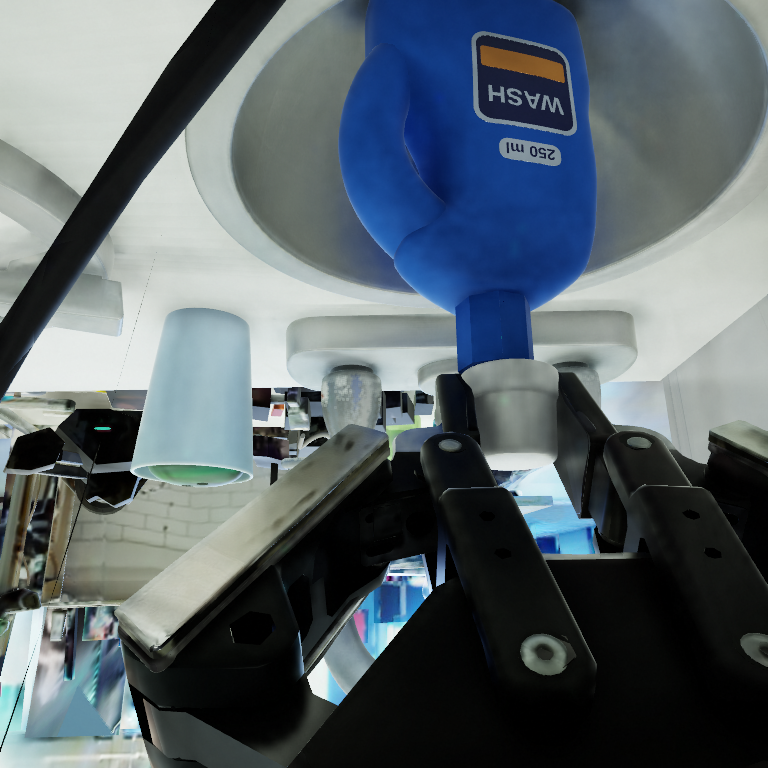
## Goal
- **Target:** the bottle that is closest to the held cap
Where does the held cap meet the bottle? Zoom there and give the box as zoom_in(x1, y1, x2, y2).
zoom_in(410, 330, 580, 500)
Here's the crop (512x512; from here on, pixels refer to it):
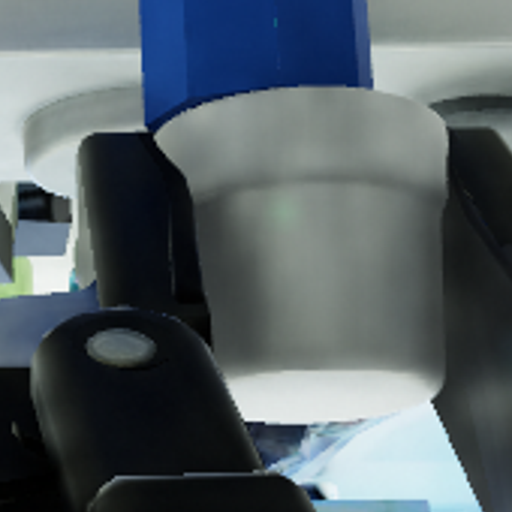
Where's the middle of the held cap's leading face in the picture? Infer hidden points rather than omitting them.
(295, 140)
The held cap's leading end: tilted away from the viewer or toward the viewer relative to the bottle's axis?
away
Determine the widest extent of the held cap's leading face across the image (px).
297
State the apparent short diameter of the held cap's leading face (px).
102
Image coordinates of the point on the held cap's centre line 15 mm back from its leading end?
(307, 305)
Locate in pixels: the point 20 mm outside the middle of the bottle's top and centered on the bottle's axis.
(275, 350)
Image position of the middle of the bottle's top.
(260, 126)
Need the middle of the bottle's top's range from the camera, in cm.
17.0 cm
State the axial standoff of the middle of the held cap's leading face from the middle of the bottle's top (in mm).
1
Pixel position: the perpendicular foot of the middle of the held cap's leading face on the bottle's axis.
(261, 141)
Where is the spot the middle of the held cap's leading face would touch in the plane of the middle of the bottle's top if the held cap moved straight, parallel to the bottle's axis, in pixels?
(294, 124)
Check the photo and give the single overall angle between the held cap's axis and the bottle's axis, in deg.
2
